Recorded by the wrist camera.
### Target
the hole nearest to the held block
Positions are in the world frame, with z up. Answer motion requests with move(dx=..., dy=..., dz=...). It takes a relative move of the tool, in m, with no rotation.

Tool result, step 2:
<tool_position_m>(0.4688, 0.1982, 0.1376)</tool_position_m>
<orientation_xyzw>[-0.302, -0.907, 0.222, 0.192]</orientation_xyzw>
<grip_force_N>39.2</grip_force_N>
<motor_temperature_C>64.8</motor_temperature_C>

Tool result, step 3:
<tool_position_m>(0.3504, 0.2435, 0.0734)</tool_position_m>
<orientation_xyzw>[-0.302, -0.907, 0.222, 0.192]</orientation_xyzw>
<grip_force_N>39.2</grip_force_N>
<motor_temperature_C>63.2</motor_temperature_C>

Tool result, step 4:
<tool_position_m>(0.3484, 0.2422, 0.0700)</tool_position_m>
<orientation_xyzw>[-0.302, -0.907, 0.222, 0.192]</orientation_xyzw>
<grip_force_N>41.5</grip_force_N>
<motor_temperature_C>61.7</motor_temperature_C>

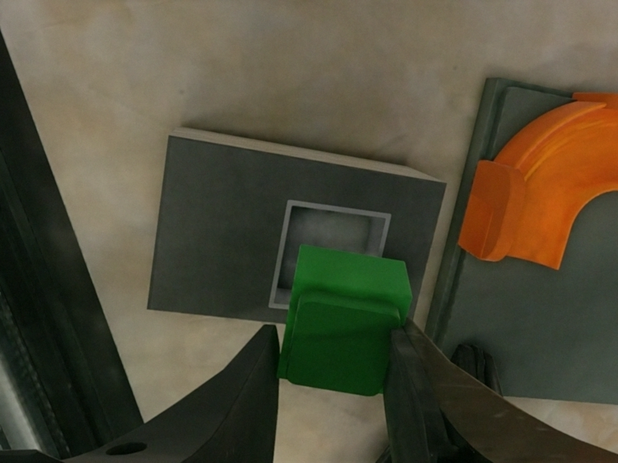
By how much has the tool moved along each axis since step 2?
(-0.1204, 0.0440, -0.0676)
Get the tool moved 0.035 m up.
move(dx=0.0000, dy=0.0000, dz=0.0350)
